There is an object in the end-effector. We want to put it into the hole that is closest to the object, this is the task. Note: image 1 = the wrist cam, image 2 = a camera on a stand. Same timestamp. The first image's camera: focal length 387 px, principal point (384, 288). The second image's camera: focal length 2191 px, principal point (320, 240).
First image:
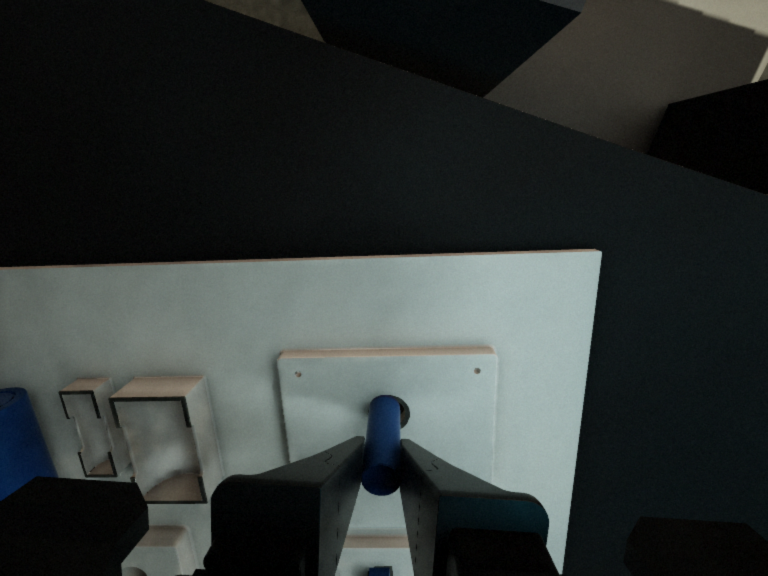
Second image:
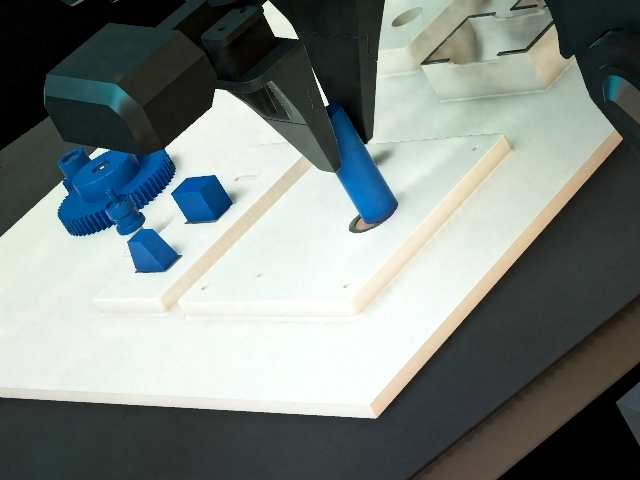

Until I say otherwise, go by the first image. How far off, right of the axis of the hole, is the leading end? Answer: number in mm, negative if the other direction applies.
-2.4

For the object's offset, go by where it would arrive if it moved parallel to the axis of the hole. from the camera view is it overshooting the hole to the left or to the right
to the left

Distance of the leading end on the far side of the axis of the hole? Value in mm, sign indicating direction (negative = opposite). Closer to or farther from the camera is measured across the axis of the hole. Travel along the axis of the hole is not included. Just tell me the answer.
-3.5

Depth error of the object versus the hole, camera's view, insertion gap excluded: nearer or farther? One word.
nearer
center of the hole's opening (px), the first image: (388, 413)
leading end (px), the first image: (384, 407)
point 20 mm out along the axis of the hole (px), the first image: (387, 439)
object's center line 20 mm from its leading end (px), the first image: (383, 432)
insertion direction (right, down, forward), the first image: [0.03, -0.29, 0.96]
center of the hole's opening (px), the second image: (372, 216)
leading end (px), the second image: (381, 213)
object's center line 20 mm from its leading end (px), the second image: (358, 173)
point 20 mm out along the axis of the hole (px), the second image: (349, 177)
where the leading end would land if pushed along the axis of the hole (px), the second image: (381, 213)
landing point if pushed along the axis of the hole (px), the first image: (384, 407)

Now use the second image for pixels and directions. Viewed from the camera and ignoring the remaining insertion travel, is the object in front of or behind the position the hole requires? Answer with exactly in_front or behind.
in_front
